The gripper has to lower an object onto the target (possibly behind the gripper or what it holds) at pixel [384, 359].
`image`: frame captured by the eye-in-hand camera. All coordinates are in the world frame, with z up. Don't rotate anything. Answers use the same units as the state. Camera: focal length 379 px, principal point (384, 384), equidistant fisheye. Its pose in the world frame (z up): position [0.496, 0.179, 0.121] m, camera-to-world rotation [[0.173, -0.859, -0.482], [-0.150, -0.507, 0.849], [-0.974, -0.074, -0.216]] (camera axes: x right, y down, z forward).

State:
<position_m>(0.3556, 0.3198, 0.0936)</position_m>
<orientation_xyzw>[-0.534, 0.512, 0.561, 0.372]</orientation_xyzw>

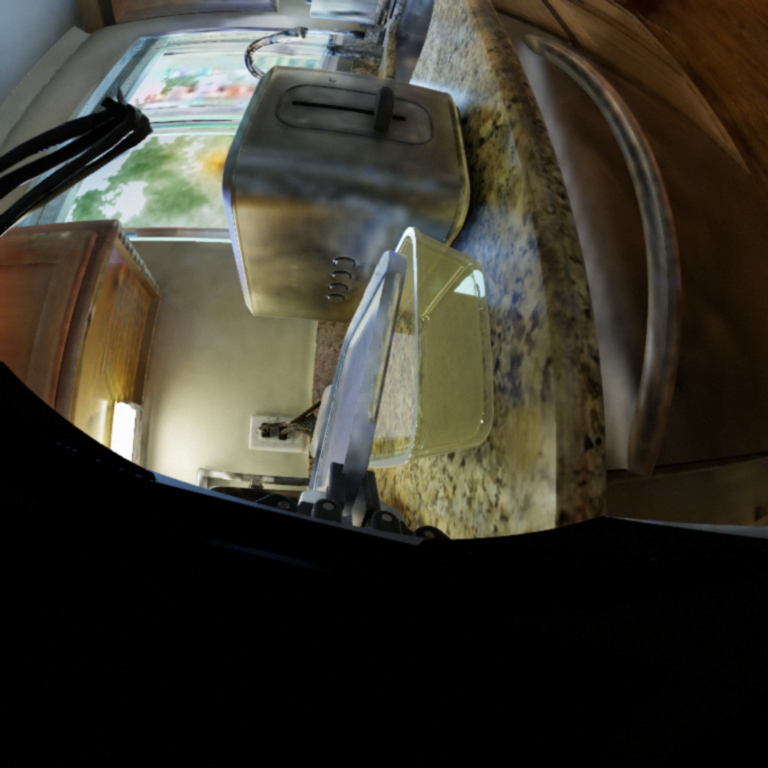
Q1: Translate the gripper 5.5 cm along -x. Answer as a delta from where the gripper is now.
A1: (-0.0550, 0.0000, 0.0000)
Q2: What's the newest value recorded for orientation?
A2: [-0.534, 0.512, 0.561, 0.372]
